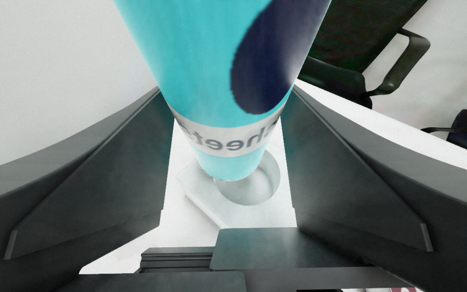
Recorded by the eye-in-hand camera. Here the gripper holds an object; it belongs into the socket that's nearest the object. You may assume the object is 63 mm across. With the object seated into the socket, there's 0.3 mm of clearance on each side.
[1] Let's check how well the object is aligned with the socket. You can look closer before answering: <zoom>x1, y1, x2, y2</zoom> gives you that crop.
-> <zoom>70, 0, 360, 290</zoom>
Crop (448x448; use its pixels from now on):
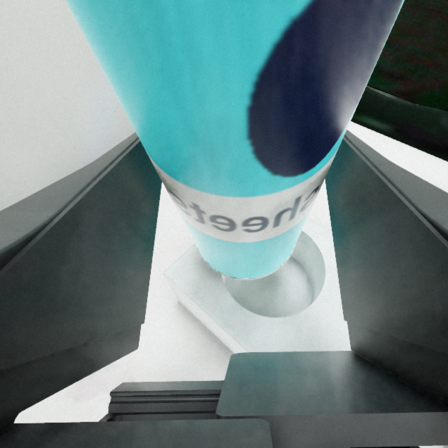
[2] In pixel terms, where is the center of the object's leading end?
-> [246, 229]
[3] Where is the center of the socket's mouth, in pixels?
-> [273, 264]
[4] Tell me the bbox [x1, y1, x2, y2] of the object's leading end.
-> [194, 185, 297, 280]
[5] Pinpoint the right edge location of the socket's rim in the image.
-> [325, 270]
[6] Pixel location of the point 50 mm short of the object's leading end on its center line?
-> [244, 188]
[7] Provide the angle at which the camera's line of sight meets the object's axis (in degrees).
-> 22 degrees
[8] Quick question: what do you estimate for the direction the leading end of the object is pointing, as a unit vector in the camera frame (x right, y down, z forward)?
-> [-0.01, 0.39, 0.92]
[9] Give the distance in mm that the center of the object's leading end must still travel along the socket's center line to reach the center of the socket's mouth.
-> 10 mm
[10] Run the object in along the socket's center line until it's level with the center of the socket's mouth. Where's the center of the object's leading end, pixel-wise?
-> [246, 237]
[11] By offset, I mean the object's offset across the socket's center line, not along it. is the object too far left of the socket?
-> yes
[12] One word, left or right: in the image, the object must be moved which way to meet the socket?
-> right
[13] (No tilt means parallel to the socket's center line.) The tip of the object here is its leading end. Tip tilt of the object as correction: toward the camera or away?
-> As correction, the tip should be tilted 10° toward the camera.
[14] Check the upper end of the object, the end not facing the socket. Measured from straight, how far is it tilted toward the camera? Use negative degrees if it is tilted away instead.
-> 10°
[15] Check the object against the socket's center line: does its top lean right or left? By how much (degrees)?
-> 0 degrees
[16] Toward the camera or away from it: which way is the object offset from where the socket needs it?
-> Away
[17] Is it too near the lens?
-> No
